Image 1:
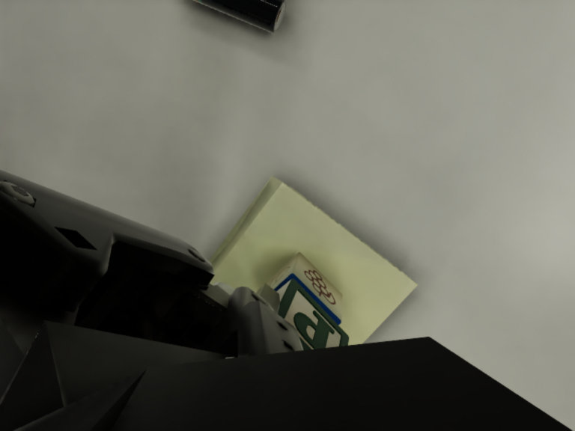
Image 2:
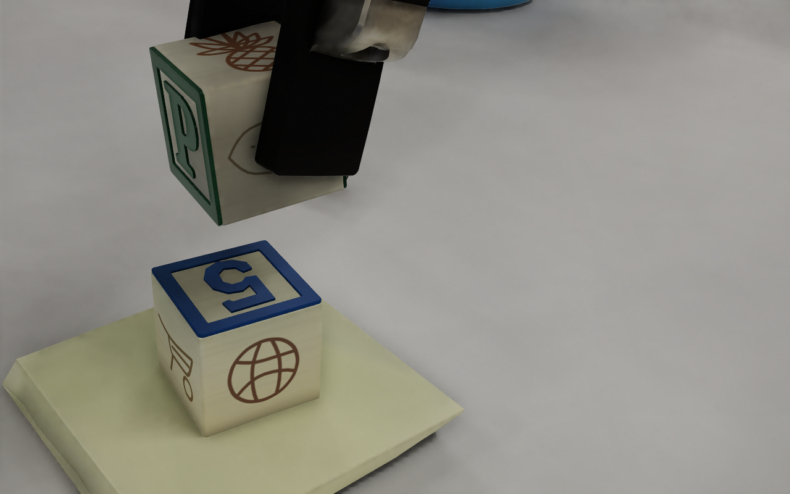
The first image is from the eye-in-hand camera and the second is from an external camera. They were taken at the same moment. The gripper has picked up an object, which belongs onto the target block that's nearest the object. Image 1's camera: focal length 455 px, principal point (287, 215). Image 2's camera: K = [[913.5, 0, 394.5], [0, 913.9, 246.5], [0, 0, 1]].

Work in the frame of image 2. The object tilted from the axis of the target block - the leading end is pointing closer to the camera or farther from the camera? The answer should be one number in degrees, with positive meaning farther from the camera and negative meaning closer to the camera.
1
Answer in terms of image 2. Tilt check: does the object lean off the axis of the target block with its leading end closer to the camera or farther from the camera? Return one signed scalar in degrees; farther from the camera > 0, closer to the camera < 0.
1
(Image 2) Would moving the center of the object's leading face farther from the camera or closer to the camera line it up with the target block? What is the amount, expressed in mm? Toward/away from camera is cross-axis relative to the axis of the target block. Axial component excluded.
5.9 mm closer
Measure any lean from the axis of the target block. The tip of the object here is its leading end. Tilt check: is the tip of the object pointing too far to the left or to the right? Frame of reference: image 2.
right
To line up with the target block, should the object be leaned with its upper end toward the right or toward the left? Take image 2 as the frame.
Its upper end should be leaned toward the right.
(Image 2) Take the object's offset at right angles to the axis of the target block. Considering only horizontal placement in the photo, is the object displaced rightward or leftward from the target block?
It's displaced rightward.
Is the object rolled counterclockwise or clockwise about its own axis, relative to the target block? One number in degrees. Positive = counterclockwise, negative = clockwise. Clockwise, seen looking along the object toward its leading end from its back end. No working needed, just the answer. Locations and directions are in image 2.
-2
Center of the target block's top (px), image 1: (292, 319)
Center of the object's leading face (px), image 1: (292, 329)
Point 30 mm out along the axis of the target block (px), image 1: (282, 357)
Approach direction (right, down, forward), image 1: [0.13, -0.23, 0.96]
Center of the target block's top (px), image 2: (234, 283)
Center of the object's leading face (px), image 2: (256, 180)
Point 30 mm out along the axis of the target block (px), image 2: (231, 164)
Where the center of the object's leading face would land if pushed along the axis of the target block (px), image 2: (258, 268)
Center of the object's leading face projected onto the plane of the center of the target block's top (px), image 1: (298, 303)
